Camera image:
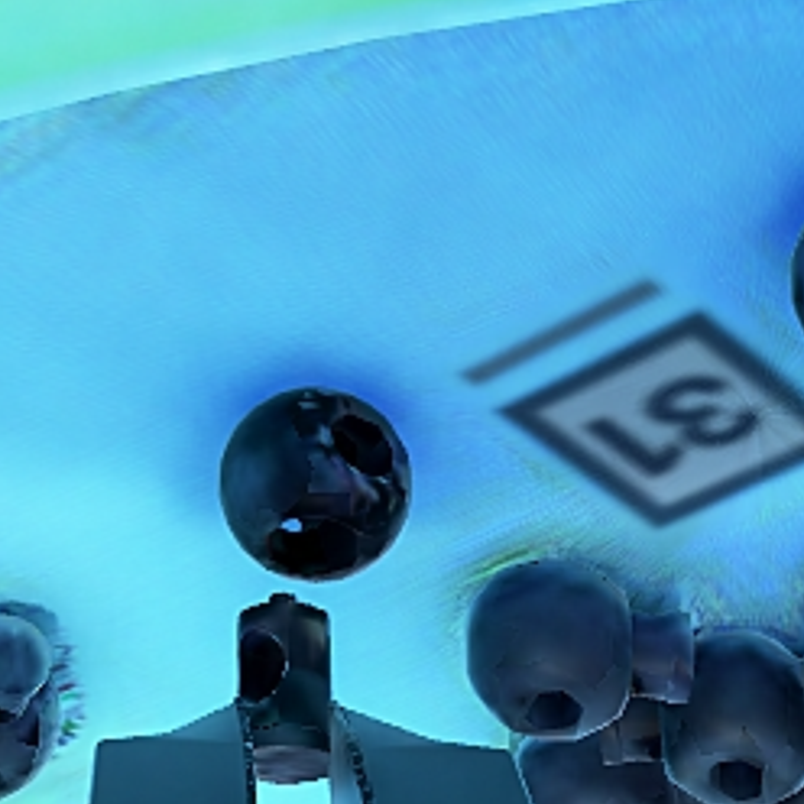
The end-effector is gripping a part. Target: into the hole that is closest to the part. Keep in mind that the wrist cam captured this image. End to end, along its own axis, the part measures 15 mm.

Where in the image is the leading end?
(282, 597)

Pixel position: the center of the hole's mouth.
(313, 546)

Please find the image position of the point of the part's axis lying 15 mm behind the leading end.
(285, 761)

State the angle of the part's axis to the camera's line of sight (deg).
66°

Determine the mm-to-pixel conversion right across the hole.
10.9

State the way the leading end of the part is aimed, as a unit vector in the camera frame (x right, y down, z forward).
[0.03, -0.81, 0.58]

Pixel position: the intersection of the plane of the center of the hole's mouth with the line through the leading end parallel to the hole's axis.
(284, 526)

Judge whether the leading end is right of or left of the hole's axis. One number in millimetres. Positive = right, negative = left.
-3

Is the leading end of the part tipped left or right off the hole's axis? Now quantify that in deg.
left, 2°

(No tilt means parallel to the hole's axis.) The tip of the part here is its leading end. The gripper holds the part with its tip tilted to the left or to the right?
The tip is tilted to the left.

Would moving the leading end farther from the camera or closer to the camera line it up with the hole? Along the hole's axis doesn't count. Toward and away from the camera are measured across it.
farther

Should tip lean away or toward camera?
away

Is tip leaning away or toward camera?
toward
